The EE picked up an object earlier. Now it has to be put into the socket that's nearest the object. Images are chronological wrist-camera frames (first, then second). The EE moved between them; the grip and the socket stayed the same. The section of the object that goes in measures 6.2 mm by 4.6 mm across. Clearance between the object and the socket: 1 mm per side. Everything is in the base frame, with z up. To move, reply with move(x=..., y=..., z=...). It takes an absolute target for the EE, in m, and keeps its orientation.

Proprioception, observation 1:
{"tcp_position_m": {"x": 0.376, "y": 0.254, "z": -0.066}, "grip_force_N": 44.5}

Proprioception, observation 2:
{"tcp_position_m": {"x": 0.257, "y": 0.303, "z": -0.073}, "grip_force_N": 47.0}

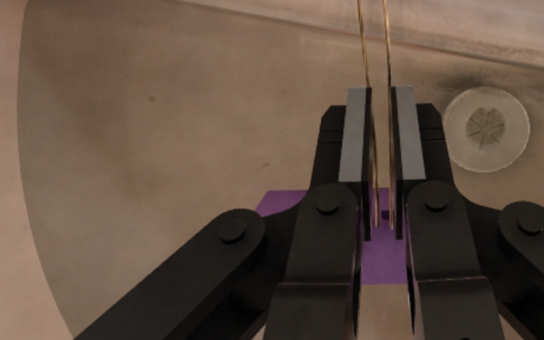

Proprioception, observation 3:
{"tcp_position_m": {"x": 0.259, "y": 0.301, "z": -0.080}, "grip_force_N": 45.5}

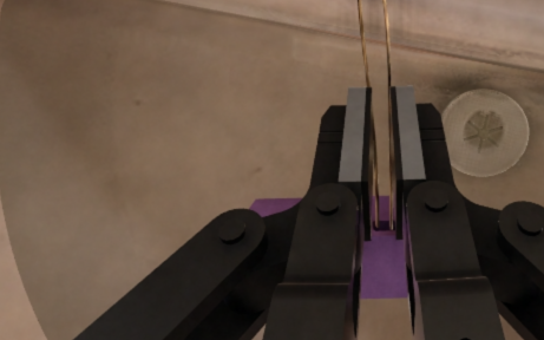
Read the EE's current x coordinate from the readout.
0.259 m

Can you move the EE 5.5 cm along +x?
move(x=0.314, y=0.301, z=-0.080)

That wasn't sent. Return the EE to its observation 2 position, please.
move(x=0.257, y=0.303, z=-0.073)
